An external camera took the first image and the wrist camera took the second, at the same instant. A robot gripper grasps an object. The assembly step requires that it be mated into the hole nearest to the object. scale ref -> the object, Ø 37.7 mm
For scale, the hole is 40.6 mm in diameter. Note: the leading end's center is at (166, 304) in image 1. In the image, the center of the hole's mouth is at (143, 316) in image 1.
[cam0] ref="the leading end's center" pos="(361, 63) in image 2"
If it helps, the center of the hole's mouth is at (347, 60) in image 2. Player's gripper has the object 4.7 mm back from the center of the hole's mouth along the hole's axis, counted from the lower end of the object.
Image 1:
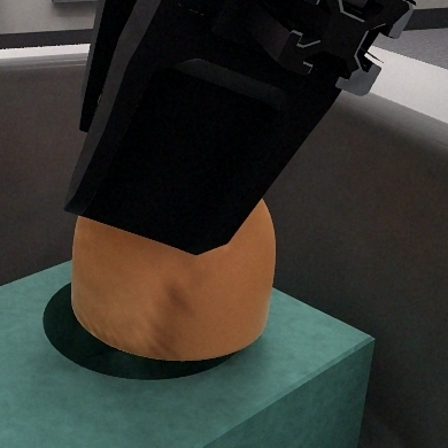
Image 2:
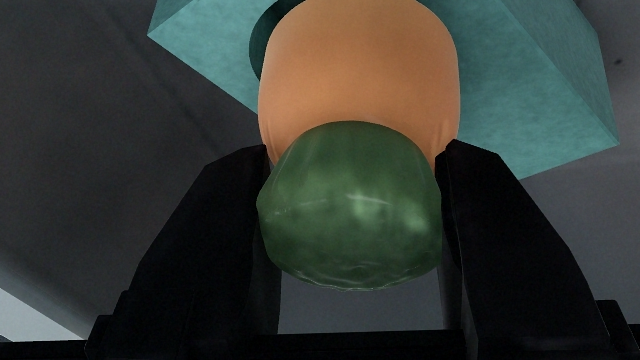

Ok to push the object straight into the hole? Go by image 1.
No. Swing the object's back end 3° left, pivoting on its leading end. Shift the object 4.4 mm left and 2.7 mm farther from the camera. Then push it straight in.
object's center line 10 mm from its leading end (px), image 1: (170, 258)
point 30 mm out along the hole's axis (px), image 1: (147, 177)
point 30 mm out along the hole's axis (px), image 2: (337, 181)
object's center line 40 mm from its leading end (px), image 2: (350, 237)
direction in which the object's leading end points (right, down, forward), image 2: [0.08, -0.80, 0.59]
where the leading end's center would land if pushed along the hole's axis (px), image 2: (362, 46)
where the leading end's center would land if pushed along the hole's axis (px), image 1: (165, 325)
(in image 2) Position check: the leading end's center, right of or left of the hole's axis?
right
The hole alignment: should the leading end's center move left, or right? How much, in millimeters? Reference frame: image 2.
left, 2.9 mm
